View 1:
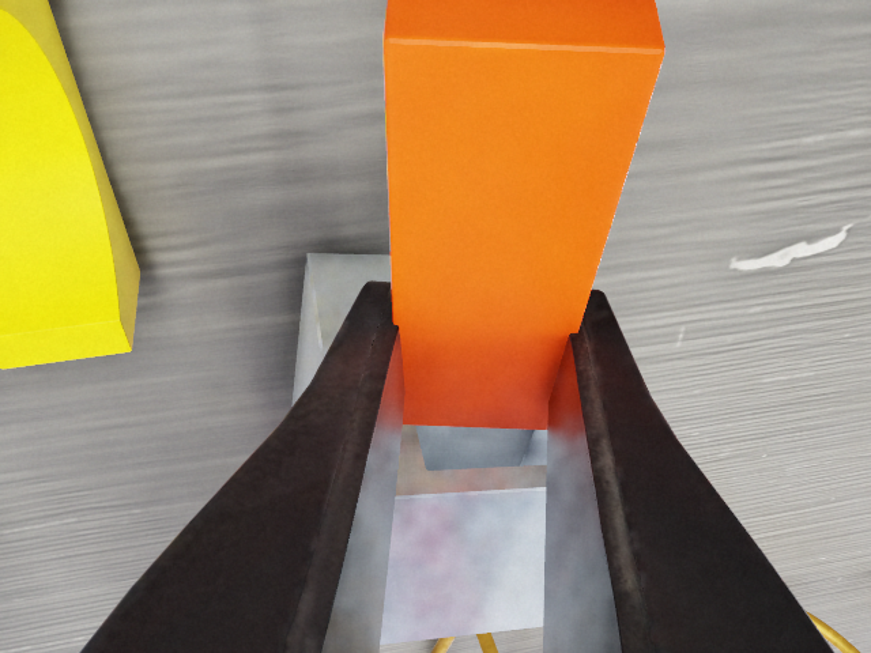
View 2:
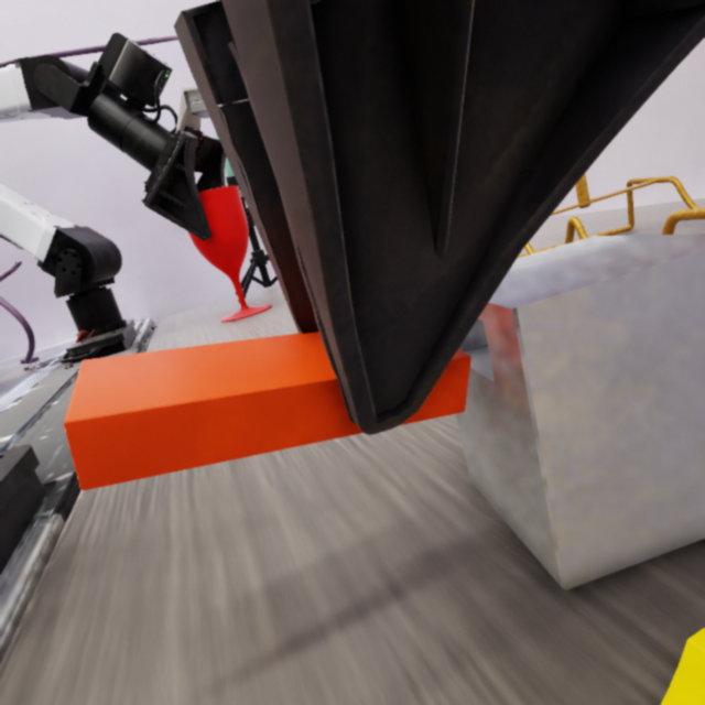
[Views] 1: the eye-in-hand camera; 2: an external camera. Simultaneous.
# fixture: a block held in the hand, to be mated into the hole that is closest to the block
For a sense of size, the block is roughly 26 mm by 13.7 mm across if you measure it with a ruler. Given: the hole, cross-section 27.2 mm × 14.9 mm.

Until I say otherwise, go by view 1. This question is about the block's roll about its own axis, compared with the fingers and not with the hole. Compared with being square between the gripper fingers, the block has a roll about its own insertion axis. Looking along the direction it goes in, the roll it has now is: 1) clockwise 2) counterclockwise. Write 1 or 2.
2
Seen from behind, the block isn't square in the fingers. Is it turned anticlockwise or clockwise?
anticlockwise
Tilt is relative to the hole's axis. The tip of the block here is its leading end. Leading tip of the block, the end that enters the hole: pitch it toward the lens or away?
Toward the lens
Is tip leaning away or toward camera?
away
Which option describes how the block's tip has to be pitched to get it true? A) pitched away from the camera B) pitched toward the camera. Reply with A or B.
B
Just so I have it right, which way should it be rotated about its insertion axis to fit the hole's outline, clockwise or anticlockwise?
Anticlockwise
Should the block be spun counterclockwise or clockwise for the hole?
Counterclockwise
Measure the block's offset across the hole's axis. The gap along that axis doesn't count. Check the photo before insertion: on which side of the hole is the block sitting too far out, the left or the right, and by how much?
The left, 5.4 mm
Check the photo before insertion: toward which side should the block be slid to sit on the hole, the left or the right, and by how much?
The right, 5.4 mm
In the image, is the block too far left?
Yes
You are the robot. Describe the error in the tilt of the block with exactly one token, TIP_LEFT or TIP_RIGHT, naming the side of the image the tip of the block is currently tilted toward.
TIP_RIGHT
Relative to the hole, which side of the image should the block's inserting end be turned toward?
Left
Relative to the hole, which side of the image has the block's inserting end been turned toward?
Right
